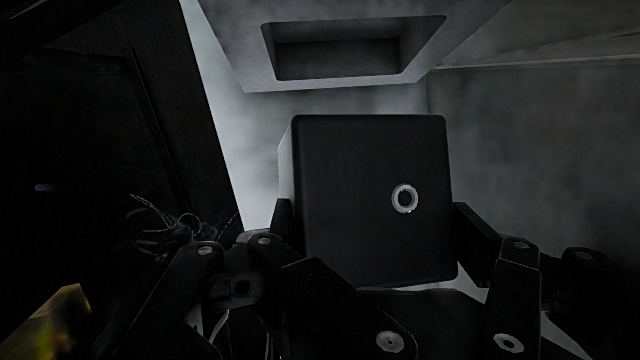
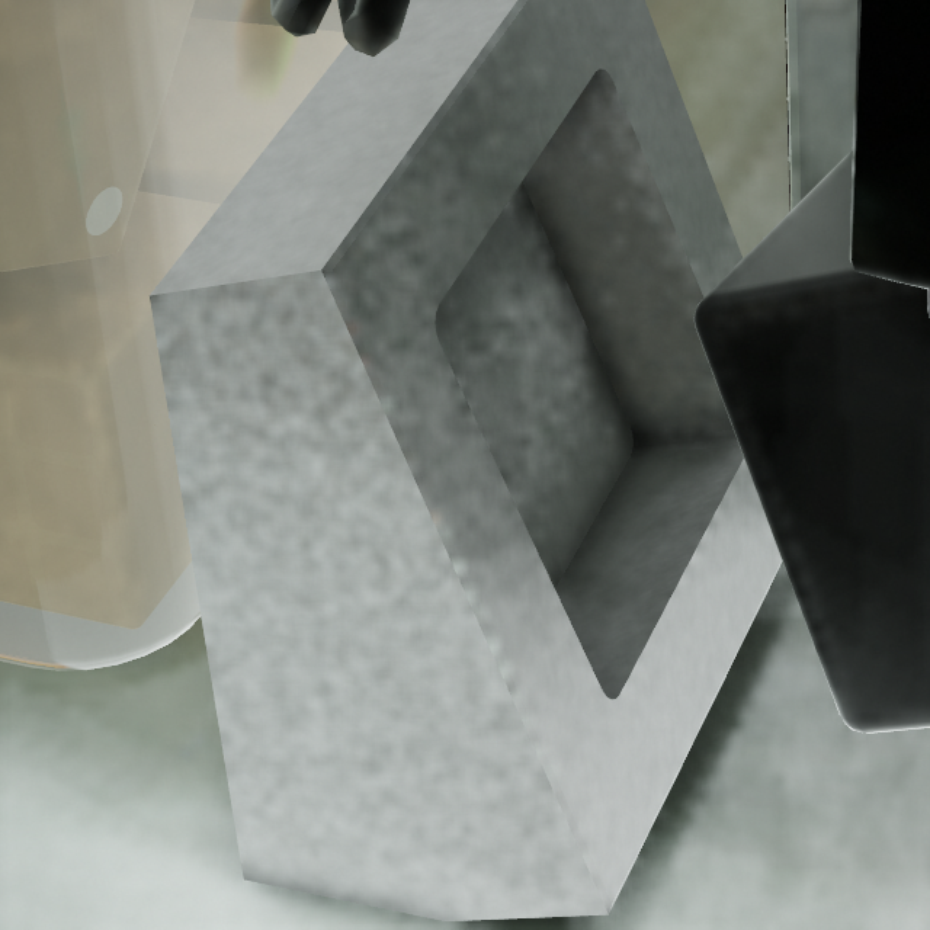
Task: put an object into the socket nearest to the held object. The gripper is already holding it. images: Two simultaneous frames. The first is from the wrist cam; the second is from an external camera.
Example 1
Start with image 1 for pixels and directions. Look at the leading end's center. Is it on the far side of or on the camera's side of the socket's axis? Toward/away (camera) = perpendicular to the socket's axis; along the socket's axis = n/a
Far side

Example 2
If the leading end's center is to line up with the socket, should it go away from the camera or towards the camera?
Towards

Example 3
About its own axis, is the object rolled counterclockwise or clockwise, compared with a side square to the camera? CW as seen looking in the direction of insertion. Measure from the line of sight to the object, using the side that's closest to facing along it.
Clockwise

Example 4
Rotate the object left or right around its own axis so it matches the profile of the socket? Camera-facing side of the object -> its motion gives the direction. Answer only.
Left

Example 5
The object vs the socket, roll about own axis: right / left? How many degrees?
Right, 10°

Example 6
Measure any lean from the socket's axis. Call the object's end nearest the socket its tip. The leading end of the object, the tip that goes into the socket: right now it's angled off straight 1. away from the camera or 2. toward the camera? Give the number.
1
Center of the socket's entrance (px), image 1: (346, 54)
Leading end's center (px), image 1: (350, 130)
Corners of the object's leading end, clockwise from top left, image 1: (293, 112), (452, 112), (386, 141), (273, 144)
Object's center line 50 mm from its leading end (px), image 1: (357, 223)
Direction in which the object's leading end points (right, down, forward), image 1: [-0.07, -1.00, 0.07]
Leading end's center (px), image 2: (851, 425)
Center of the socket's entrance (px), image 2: (607, 379)
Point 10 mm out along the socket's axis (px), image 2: (665, 371)
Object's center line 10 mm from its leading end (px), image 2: (910, 416)
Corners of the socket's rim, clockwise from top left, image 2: (610, 50), (757, 431), (605, 722), (430, 317)
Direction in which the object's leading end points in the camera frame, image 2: [-0.84, 0.13, 0.53]
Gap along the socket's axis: 35.7 mm
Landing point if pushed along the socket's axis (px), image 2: (642, 449)
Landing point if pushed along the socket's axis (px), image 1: (345, 64)

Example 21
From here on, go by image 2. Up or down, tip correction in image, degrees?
Up 2°
